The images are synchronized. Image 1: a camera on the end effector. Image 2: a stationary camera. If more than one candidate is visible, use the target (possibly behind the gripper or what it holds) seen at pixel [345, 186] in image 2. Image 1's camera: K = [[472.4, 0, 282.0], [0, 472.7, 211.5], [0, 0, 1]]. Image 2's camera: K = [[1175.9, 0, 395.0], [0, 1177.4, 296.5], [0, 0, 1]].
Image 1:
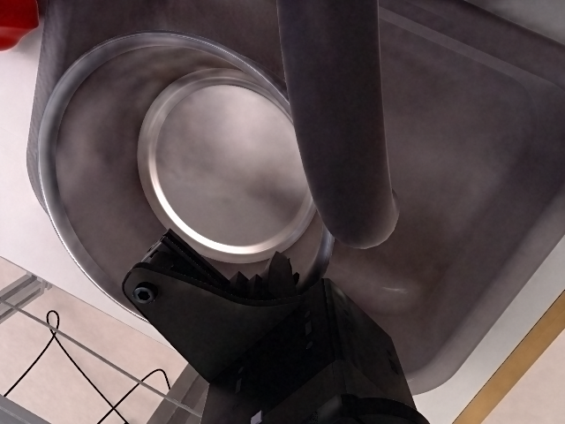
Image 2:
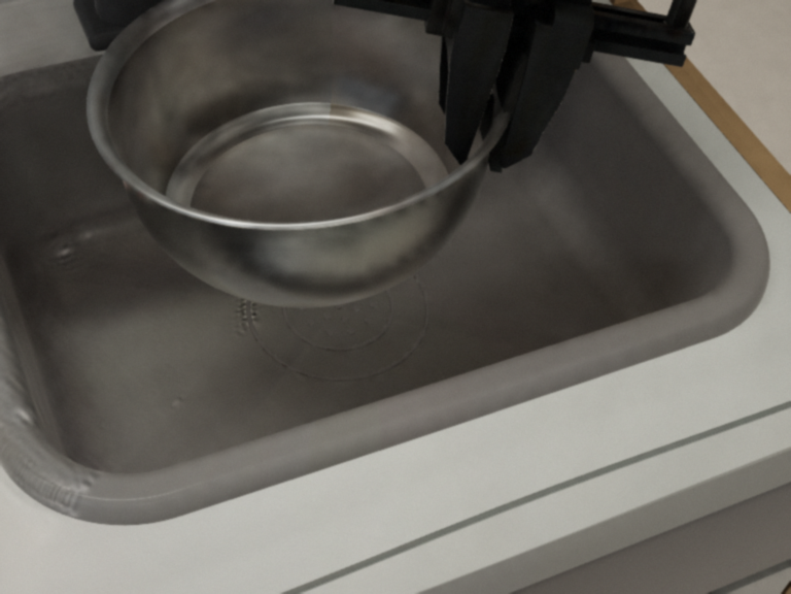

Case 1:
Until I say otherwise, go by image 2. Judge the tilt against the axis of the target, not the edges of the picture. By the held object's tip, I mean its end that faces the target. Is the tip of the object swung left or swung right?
It's swung right.
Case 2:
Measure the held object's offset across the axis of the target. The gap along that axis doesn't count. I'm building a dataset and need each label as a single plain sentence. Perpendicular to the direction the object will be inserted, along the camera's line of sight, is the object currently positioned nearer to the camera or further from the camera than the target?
It is positioned nearer to the camera.
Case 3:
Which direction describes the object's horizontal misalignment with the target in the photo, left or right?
Left
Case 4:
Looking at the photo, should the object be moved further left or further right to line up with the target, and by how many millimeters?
Further right, 11 mm
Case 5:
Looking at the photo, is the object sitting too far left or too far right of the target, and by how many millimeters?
Too far left, 11 mm
